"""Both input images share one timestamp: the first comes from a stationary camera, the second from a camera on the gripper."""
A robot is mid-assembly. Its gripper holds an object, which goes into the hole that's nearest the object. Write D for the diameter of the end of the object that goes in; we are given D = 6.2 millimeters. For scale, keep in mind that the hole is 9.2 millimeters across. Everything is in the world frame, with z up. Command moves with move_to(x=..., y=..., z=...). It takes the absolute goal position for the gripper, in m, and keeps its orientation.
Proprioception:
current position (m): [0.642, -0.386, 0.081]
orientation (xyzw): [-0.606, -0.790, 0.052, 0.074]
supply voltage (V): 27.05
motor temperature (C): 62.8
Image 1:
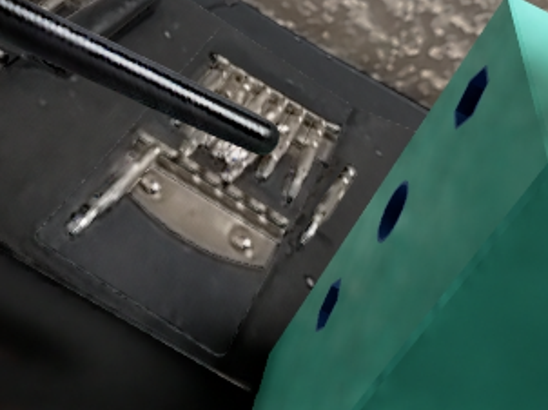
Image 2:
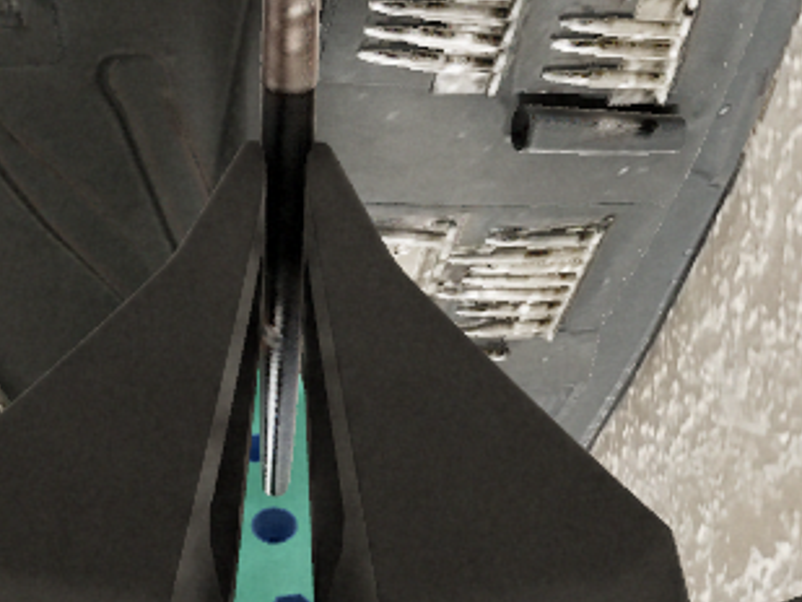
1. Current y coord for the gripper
-0.386
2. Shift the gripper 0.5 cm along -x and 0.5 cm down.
move_to(x=0.637, y=-0.386, z=0.076)
